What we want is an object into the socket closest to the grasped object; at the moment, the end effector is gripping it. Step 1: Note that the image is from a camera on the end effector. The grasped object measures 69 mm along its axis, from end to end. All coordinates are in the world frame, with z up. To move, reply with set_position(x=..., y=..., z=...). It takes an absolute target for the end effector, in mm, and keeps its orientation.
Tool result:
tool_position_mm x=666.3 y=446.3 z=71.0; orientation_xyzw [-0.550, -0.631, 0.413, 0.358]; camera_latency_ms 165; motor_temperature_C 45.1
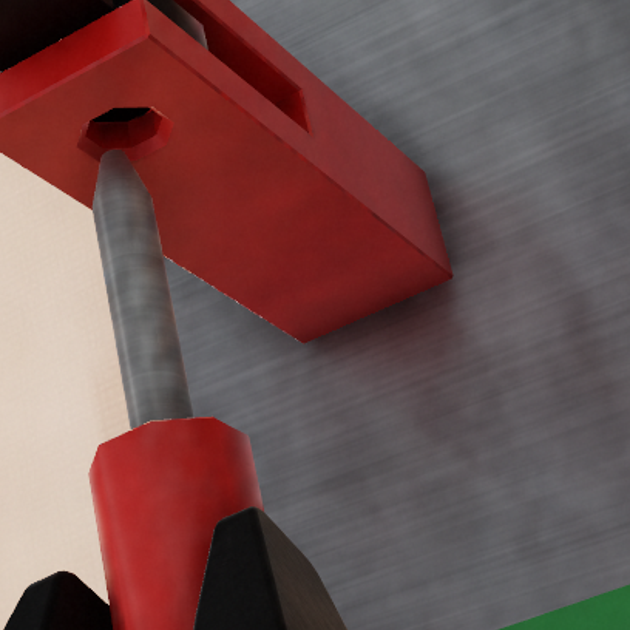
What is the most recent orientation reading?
[-0.550, -0.631, 0.413, 0.358]
